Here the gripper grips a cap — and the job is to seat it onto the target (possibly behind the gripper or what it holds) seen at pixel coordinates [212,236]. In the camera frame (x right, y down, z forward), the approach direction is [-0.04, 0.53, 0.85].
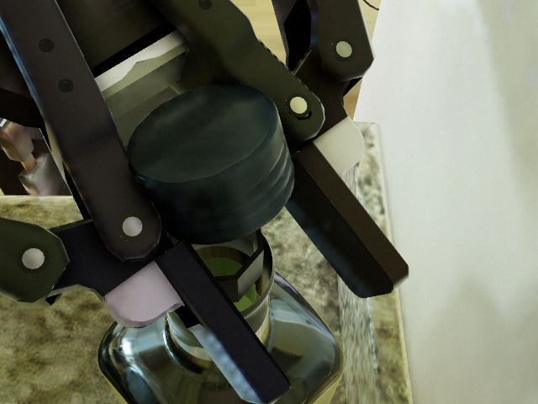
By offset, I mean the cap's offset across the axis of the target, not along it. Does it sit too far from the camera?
No.
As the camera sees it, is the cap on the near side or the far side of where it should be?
the near side
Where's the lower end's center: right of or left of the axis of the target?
Right
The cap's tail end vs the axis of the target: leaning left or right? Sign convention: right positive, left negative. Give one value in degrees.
-14.4
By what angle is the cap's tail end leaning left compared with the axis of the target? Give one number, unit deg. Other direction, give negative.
+14.4
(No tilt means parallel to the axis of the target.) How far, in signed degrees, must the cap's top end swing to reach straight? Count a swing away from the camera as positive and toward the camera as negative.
-15.0°
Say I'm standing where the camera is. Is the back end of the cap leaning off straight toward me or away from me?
Away
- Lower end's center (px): (223, 189)
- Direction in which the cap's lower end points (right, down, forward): [0.24, 0.69, 0.68]
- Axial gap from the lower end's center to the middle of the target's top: 22.8 mm
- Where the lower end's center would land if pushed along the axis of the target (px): (226, 238)
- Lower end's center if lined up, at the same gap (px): (208, 187)
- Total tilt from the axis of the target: 20.7°
